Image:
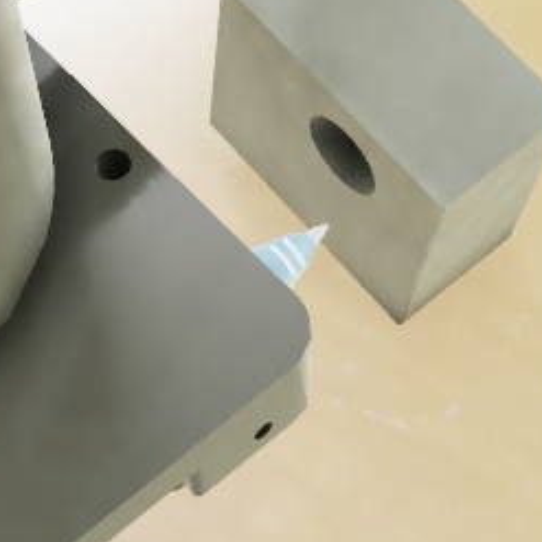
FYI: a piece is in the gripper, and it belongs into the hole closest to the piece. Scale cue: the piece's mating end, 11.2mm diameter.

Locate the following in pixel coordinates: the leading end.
(326, 225)

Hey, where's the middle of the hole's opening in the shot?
(342, 155)

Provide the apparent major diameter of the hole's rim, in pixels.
97

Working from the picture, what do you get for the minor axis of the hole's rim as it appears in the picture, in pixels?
35

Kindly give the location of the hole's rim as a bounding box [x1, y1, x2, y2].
[309, 115, 375, 195]

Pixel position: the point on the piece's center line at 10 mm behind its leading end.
(280, 262)

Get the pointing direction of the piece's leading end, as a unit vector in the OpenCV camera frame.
[0.77, -0.59, 0.25]

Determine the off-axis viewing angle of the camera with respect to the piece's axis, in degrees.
71

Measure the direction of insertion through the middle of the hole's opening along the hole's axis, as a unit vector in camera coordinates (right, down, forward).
[0.77, -0.58, 0.26]

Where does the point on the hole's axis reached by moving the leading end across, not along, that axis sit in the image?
(302, 185)

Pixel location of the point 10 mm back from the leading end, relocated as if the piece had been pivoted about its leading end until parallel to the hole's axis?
(280, 261)

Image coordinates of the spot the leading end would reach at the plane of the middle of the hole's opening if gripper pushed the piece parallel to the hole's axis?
(365, 195)

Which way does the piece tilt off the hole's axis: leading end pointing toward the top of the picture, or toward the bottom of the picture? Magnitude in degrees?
1° up

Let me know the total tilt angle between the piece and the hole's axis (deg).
1
